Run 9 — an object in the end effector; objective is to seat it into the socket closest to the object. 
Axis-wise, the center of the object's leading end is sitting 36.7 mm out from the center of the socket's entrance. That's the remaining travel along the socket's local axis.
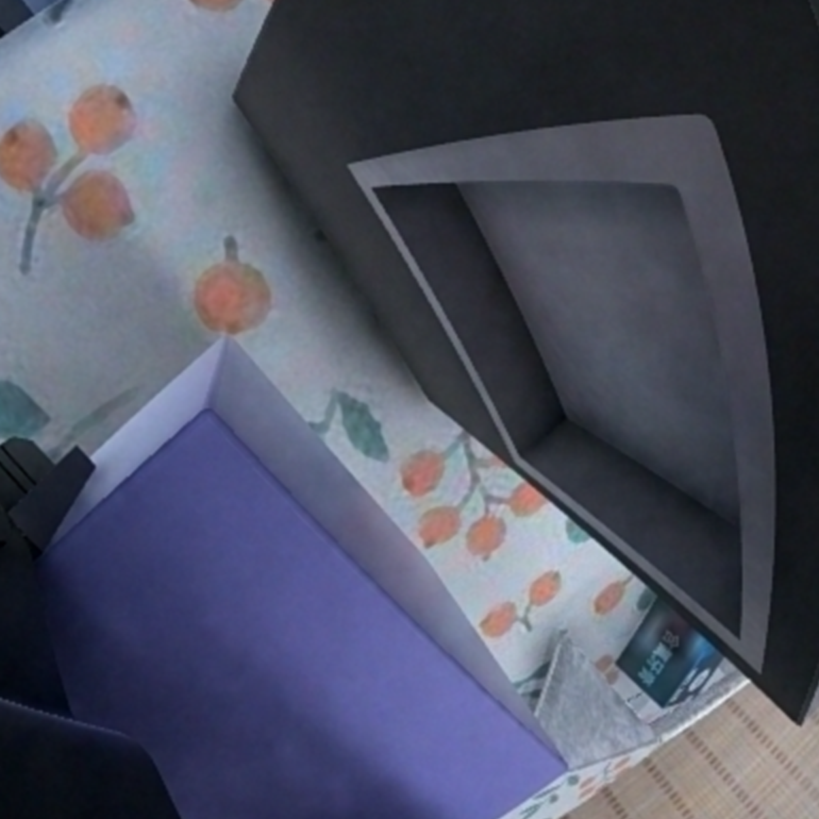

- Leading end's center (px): (374, 520)
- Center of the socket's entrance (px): (560, 391)
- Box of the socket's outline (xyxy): [370, 178, 740, 641]
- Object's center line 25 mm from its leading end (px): (257, 613)
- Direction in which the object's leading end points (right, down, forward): [0.76, -0.65, -0.02]
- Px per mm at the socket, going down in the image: 6.1
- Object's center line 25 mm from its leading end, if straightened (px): (249, 605)
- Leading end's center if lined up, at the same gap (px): (380, 529)
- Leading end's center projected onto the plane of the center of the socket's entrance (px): (552, 385)

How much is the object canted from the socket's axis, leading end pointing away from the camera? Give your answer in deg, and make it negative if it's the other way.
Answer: -2

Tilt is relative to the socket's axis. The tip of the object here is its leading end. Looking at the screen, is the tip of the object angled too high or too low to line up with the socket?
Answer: Too high

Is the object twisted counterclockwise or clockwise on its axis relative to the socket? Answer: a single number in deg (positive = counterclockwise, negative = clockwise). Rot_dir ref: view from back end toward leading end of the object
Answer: 10
